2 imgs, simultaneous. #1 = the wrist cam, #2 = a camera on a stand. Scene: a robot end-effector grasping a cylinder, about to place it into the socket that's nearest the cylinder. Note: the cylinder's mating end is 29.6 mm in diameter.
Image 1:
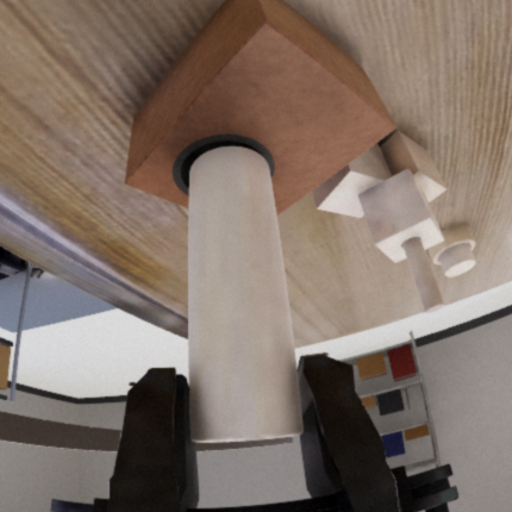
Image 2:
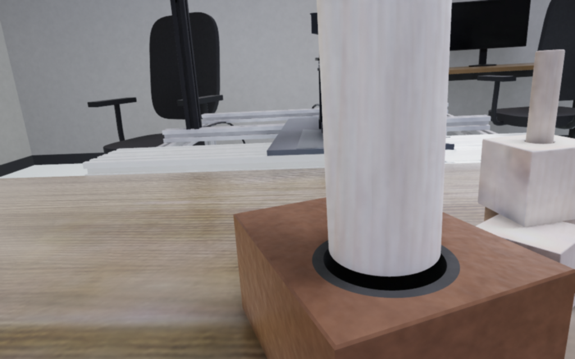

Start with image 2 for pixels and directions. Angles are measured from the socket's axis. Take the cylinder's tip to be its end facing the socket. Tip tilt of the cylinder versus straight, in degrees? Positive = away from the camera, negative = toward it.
+2°
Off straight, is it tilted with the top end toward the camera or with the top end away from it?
Top toward
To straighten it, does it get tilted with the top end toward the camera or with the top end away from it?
Top away
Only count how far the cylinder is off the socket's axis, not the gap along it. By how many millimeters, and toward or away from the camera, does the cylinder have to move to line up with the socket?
2.1 mm toward the camera.
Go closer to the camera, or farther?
Closer.
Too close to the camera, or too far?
Too far.
